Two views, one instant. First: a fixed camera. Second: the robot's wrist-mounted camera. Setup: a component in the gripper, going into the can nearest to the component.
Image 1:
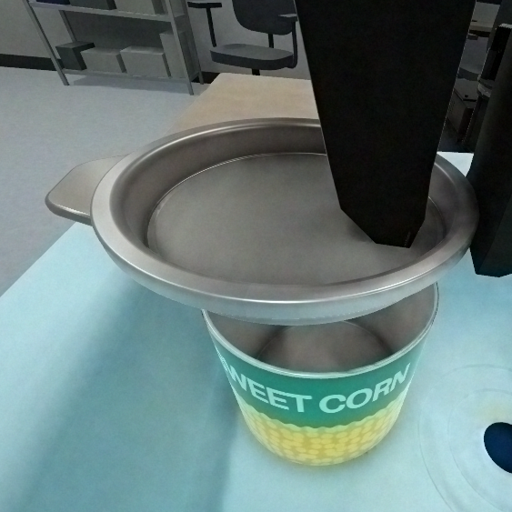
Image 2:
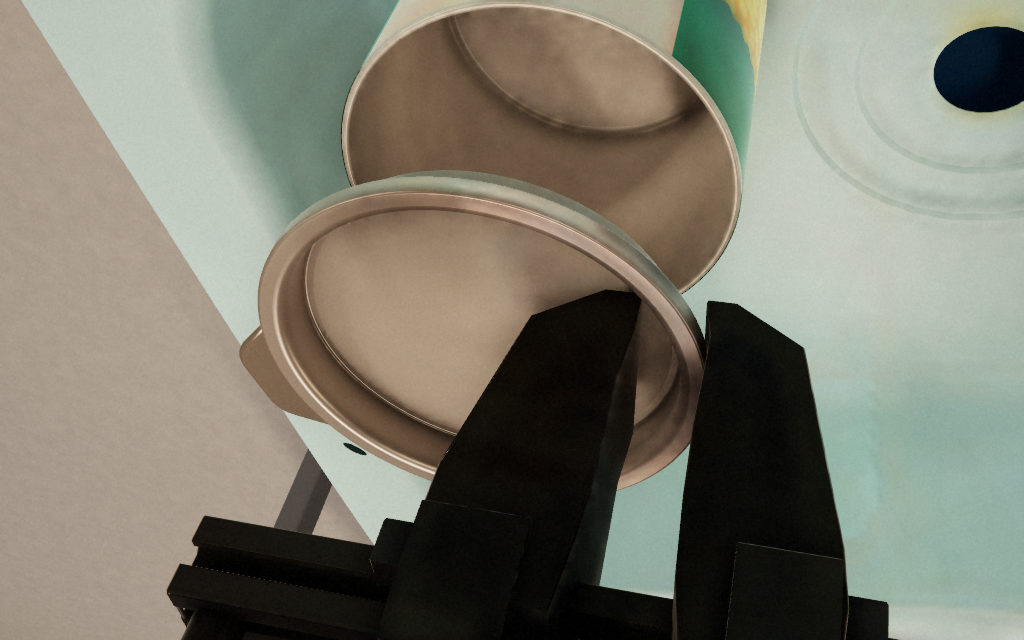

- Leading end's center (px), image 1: [306, 218]
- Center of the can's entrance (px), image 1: [325, 275]
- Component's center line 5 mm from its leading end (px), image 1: [305, 194]
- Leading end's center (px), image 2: [491, 320]
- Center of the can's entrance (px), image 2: [535, 183]
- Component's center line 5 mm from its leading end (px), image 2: [482, 347]
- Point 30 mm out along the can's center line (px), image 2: [486, 329]
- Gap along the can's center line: 21.2 mm
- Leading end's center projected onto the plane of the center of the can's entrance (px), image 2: [524, 222]
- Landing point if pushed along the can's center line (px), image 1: [309, 294]
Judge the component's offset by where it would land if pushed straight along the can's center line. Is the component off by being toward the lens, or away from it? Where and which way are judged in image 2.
Away from the lens, 8.1 mm.
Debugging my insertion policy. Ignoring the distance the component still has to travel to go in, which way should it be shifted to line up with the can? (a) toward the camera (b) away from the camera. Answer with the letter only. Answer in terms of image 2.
a
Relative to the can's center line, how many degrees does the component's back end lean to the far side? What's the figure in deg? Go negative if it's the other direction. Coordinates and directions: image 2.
0.8
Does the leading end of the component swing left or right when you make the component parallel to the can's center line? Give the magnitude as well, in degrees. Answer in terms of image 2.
Left, 0.3°
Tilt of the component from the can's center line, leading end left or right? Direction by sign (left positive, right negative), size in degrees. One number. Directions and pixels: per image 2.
-0.3
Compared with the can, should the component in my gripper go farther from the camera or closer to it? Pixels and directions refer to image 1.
It should go farther from the camera.
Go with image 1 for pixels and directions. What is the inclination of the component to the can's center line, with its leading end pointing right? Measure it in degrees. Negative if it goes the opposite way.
0.7
